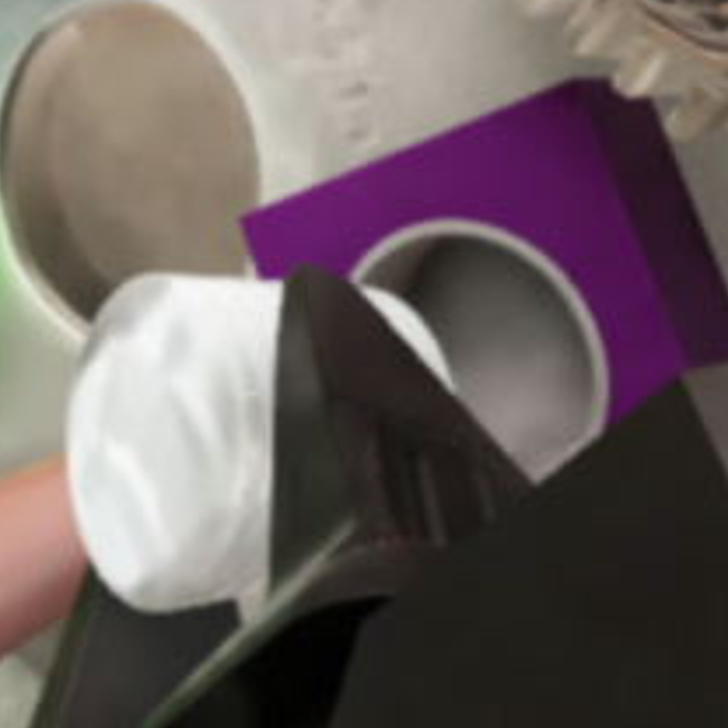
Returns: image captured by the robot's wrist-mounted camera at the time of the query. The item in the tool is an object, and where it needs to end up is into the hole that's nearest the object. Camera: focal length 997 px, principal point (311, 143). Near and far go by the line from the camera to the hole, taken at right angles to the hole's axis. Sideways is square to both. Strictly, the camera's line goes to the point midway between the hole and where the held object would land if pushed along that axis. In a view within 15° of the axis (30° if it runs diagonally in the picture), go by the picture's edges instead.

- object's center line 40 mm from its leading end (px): (153, 435)
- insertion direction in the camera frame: [0.52, -0.05, 0.85]
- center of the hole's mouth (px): (458, 367)
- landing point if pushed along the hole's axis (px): (394, 400)
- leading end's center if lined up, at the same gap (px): (425, 388)
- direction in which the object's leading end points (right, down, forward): [0.74, 0.14, 0.66]
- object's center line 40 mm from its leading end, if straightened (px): (211, 512)
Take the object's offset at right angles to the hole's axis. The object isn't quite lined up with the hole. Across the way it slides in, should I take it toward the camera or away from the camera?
toward
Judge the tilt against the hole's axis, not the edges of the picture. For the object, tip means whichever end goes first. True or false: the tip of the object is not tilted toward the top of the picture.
True
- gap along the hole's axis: 14 mm
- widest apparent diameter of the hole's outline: 280 px
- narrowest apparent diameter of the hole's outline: 239 px
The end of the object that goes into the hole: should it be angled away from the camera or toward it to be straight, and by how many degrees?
Away from the camera, 8.0°
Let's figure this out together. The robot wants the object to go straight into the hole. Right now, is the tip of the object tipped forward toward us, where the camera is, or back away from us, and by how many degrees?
Forward toward us, 8.0 degrees.
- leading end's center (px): (357, 422)
